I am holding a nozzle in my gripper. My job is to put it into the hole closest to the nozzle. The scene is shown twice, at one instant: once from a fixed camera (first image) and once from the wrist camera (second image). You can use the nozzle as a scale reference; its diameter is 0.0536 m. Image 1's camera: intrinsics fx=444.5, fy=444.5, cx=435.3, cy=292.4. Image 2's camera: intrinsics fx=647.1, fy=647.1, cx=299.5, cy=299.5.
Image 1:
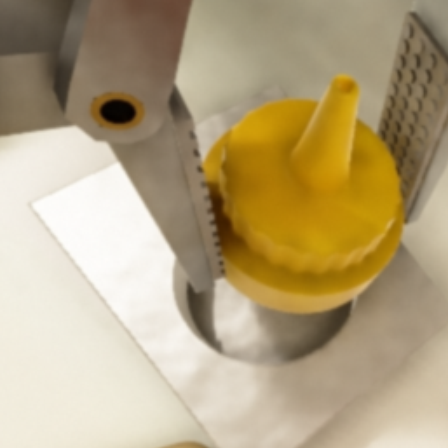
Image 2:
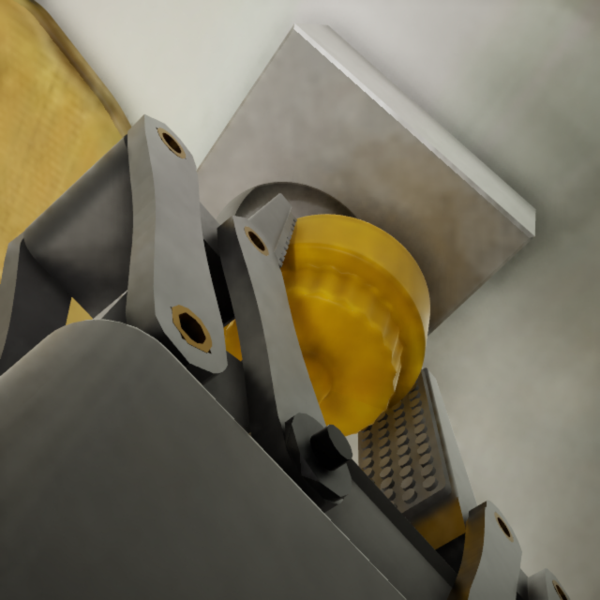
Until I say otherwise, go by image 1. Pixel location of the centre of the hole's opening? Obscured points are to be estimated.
(270, 275)
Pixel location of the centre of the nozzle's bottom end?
(300, 228)
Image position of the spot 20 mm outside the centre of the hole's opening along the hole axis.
(265, 256)
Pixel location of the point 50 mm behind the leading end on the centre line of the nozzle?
(331, 132)
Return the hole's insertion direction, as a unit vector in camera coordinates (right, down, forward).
[-0.27, 0.21, 0.94]
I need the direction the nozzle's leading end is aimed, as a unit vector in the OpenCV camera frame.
[-0.40, 0.27, 0.88]
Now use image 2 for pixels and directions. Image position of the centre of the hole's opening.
(289, 274)
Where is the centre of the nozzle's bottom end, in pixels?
(332, 303)
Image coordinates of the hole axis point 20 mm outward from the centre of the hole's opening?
(263, 298)
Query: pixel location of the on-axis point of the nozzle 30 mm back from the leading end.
(309, 362)
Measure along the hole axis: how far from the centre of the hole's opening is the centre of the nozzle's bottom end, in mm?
6.4 mm
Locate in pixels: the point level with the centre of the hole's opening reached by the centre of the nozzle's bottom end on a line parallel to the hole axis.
(339, 295)
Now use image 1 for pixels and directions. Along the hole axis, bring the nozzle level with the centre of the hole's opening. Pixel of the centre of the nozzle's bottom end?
(300, 235)
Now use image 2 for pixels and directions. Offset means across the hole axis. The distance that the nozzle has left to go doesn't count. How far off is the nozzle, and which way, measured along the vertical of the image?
4.8 mm toward the bottom
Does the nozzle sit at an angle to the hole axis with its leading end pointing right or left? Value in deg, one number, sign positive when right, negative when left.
-6
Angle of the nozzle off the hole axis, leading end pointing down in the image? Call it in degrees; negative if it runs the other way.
-6
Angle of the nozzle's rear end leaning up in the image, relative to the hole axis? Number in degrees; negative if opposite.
-6
